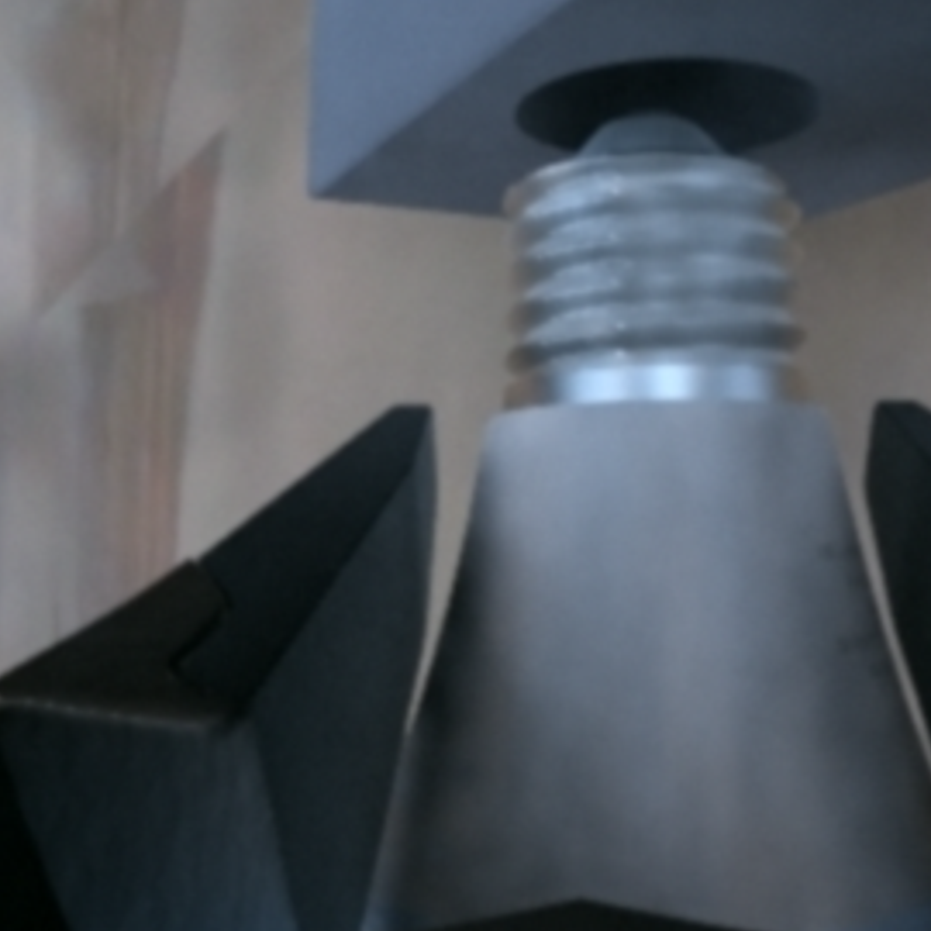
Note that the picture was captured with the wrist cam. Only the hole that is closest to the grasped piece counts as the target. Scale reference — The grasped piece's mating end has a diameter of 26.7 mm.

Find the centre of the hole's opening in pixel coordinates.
[669, 114]
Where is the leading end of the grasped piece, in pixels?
[647, 119]
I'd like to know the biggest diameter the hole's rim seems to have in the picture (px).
311 px
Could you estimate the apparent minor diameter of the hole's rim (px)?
101 px
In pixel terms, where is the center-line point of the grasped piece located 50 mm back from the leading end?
[661, 680]
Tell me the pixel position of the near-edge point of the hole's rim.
[668, 57]
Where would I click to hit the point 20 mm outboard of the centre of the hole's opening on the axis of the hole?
[679, 332]
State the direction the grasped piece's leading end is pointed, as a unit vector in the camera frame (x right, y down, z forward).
[-0.01, -0.99, 0.16]
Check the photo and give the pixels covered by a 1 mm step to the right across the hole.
11.0
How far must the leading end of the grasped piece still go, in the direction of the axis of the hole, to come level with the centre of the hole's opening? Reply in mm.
0 mm
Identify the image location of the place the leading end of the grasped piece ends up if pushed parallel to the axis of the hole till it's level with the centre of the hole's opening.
[647, 117]
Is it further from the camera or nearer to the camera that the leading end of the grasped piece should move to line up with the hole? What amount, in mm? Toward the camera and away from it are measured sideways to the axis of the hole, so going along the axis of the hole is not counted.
nearer, 1 mm
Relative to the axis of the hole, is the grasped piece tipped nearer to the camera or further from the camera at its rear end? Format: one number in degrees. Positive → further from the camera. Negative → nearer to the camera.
-1.4
